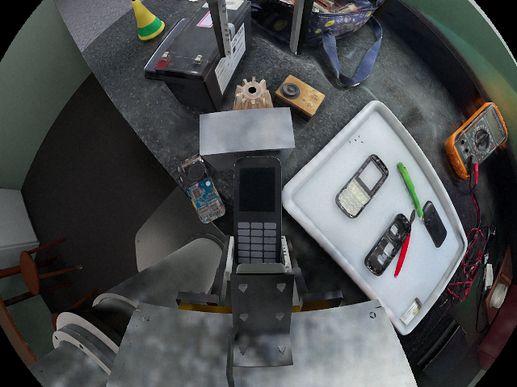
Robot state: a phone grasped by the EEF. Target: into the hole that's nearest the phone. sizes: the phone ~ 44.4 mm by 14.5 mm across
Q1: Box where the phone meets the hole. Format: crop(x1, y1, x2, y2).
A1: crop(190, 140, 350, 300)
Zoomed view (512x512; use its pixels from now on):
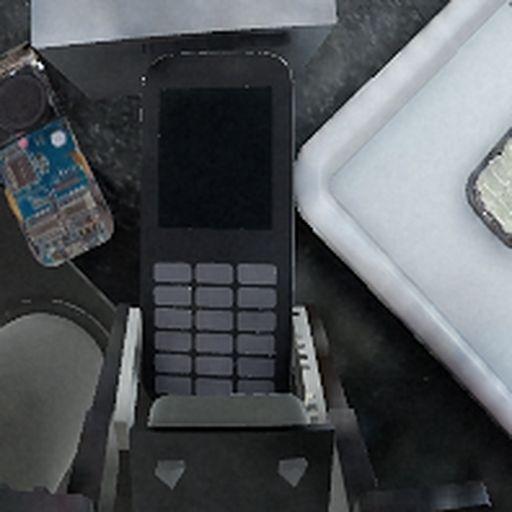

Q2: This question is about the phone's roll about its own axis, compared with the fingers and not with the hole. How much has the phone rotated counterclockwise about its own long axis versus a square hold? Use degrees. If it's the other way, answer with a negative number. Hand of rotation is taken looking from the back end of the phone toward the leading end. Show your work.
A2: Across its leading end, its midline runs from (161, 58) to (277, 55)
Square in the fingers, that would run from (160, 56) to (277, 57)
So it's rolled about 9° counterclockwise
Answer: 9

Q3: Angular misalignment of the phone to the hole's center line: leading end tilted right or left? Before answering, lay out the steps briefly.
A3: Leading end at (218, 56)
50 mm back along its center line: (217, 227)
If it were straight, that would be at (232, 226)
The difference has a component of 14.9 px left
At about 3.46 px/mm, that's 14.9 / 3.46 = 4.3 mm
Its back end leans asin(4.3 / 50) = 5° that way, so its leading end points right
Answer: right

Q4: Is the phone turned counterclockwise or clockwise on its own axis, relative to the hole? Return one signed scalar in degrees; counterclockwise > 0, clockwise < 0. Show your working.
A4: Across its leading end, its midline runs from (161, 58) to (277, 55)
Matched to the hole, that would run from (160, 56) to (277, 57)
So it's rolled about 8° counterclockwise
Answer: 8

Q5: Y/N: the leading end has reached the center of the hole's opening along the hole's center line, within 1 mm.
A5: no
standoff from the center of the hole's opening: 5.0 mm
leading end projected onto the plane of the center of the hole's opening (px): (217, 40)
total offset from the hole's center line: 3.6 mm
